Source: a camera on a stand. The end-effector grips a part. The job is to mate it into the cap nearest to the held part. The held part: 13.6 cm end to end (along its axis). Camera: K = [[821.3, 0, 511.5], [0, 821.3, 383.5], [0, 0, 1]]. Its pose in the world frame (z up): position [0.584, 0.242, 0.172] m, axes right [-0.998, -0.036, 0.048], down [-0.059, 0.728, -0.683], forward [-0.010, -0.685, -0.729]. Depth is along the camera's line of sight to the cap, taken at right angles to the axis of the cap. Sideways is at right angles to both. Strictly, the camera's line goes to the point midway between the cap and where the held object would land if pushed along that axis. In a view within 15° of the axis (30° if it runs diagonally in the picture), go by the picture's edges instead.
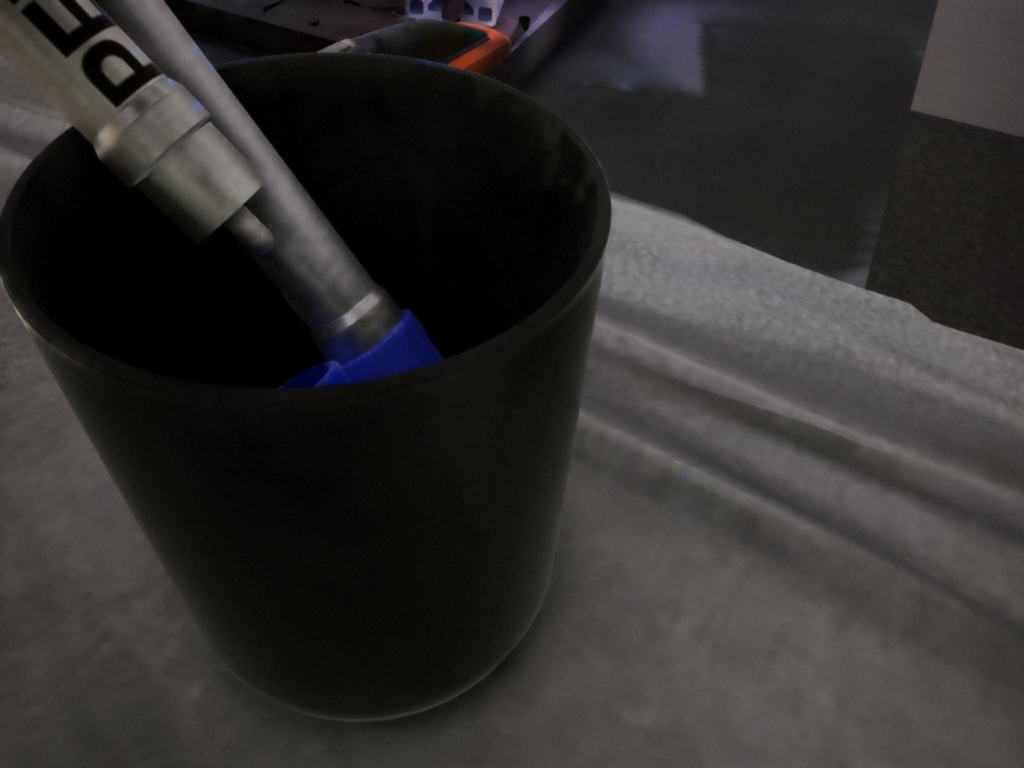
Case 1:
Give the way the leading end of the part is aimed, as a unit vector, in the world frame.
[-0.67, 0.21, -0.71]

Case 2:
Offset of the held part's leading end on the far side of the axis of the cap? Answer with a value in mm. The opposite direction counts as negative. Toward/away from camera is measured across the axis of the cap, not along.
-5.3

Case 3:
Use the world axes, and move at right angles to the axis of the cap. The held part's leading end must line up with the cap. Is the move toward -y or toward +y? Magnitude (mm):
+y, 1.9 mm

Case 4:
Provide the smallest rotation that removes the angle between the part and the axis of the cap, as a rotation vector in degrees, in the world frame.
[4, -7, -6]

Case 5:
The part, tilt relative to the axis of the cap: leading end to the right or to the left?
right

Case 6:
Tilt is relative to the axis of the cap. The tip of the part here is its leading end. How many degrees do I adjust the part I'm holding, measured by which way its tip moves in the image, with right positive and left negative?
-10°

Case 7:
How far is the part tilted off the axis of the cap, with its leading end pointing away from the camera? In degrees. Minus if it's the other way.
1

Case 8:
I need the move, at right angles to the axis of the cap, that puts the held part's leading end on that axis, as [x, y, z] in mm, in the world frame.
[9.5, 1.9, -6.0]

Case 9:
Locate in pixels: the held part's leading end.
(269, 251)

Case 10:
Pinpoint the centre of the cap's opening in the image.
(289, 392)

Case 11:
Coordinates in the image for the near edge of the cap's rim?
(294, 401)

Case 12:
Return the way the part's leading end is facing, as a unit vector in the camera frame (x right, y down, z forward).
[0.62, 0.68, 0.38]

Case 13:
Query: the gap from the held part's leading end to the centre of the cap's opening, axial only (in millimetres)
20.3 mm

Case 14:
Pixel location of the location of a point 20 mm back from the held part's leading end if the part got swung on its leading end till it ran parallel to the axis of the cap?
(184, 130)

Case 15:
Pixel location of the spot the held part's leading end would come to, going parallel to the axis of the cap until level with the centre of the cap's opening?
(347, 361)
